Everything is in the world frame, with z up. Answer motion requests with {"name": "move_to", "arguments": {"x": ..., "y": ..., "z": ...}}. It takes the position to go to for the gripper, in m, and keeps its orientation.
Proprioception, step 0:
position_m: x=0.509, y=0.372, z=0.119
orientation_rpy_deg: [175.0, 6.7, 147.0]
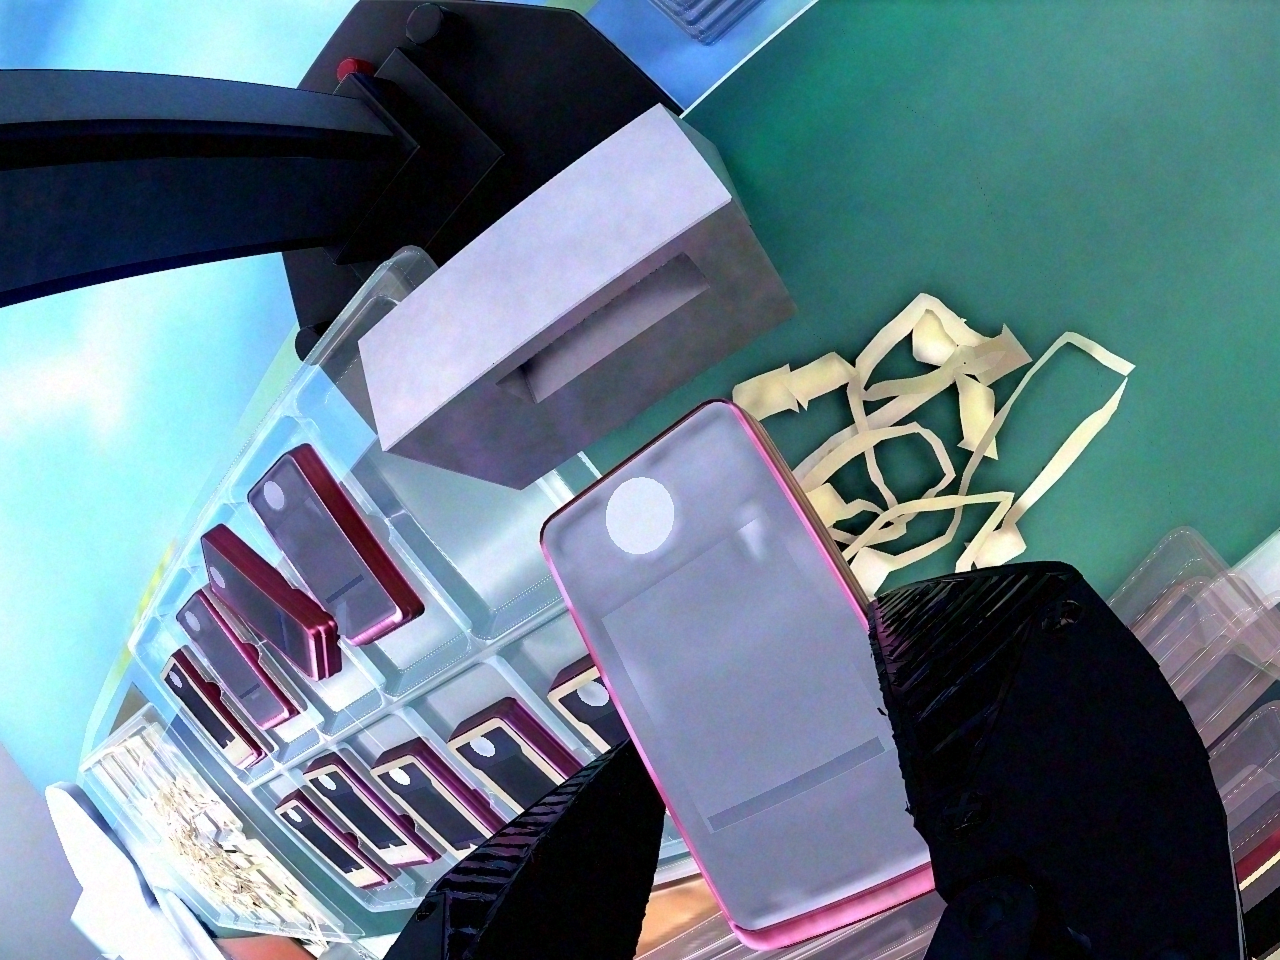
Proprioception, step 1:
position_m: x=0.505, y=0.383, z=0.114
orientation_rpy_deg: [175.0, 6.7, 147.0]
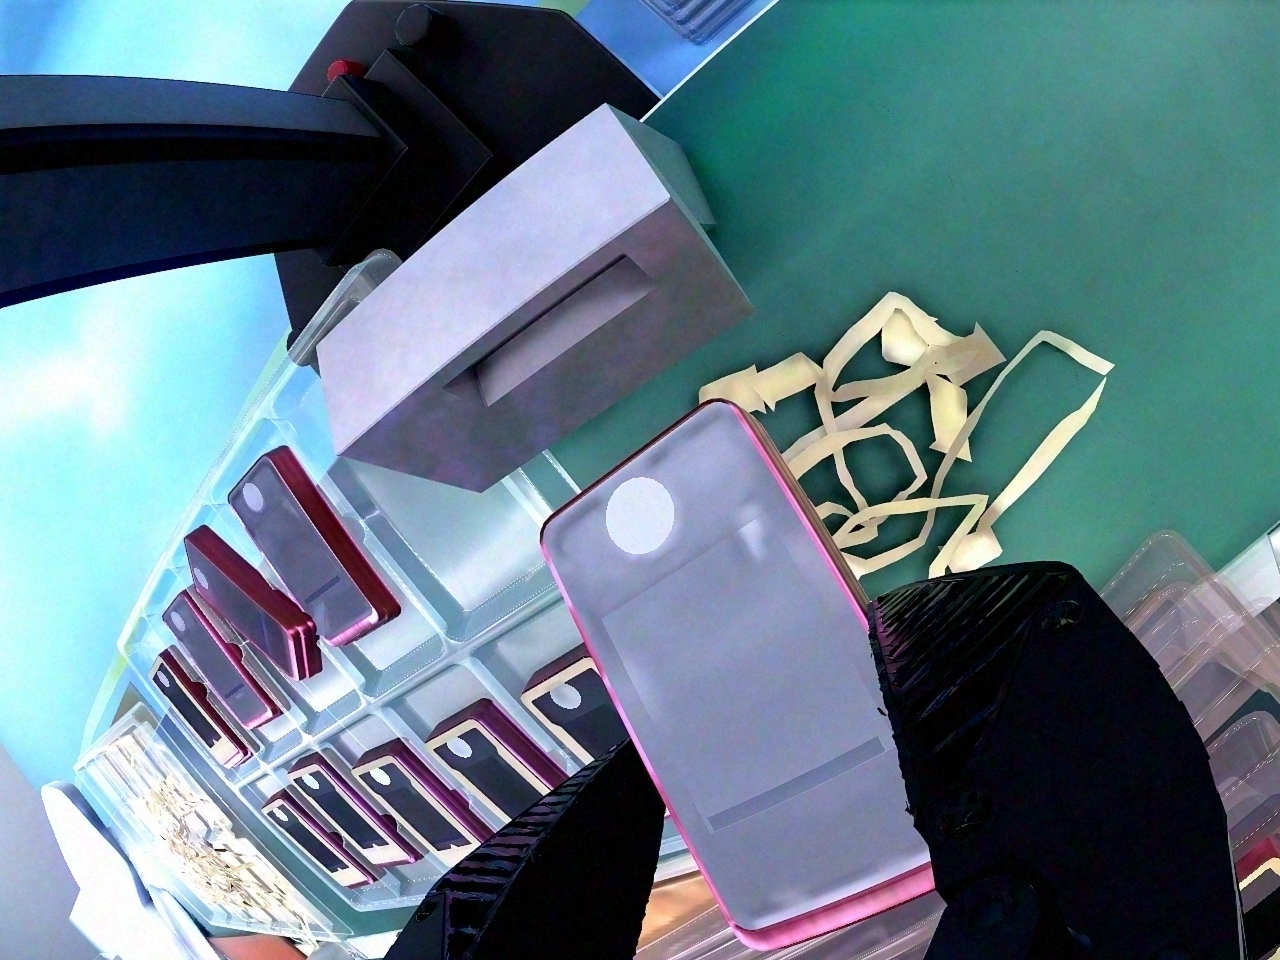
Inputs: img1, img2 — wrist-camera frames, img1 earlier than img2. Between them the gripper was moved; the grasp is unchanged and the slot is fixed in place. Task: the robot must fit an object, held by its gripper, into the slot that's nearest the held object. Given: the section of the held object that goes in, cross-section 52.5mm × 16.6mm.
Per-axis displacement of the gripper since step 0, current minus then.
x=-0.004, y=0.011, z=-0.005

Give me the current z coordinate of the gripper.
0.114

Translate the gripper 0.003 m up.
{"name": "move_to", "arguments": {"x": 0.505, "y": 0.383, "z": 0.117}}
